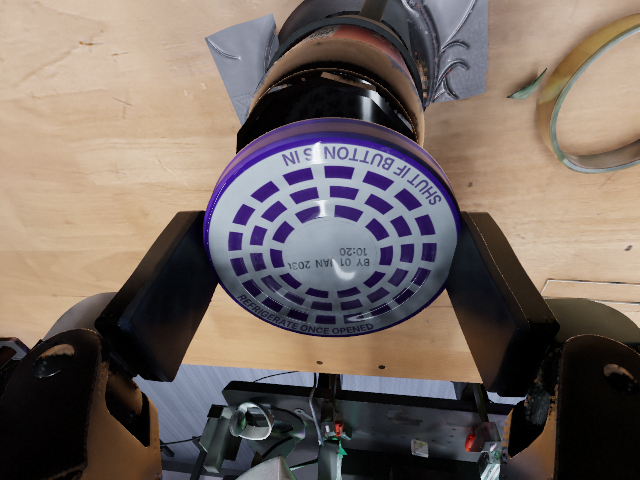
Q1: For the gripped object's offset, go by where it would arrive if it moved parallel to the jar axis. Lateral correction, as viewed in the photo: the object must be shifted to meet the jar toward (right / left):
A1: Left
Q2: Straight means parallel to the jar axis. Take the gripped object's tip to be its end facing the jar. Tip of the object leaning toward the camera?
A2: No
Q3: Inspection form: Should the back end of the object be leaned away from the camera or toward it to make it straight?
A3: The back end should be leaned 2° away from the camera.
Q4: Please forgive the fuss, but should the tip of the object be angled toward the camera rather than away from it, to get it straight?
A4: Yes
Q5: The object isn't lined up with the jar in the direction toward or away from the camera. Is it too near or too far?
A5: Too far
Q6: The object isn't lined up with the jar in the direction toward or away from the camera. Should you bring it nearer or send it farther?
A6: Nearer
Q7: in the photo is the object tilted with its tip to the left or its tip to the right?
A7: left
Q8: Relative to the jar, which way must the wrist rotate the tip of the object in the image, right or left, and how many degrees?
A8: Right, 5 degrees
